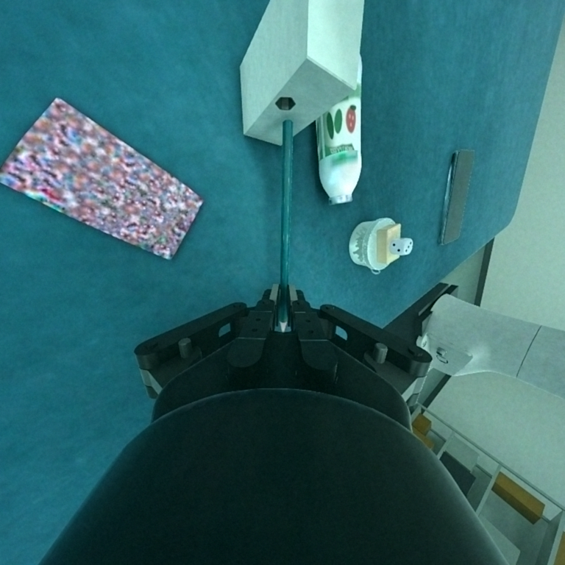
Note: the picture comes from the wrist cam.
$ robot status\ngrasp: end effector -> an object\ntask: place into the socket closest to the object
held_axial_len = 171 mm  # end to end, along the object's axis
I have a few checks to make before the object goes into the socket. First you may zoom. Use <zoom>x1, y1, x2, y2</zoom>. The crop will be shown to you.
<zoom>230, 80, 330, 180</zoom>
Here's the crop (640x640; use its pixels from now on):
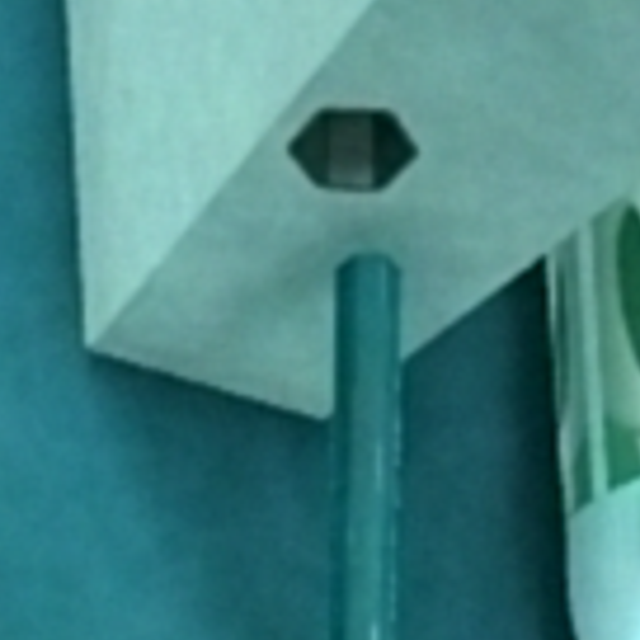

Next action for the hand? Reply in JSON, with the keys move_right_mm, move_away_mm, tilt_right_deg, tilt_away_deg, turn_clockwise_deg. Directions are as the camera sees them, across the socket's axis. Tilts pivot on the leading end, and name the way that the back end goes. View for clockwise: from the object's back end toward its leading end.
{"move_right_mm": -1.7, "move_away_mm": -11.6, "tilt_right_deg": 1, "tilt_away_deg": -2, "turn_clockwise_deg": 0}
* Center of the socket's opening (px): (352, 151)
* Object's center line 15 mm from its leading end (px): (365, 432)
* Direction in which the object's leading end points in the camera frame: [0.02, -0.95, -0.31]

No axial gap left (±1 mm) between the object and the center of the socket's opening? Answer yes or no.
No
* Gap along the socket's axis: 0.003 m
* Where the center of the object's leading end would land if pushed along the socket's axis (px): (369, 227)
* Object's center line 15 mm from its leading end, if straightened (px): (368, 429)
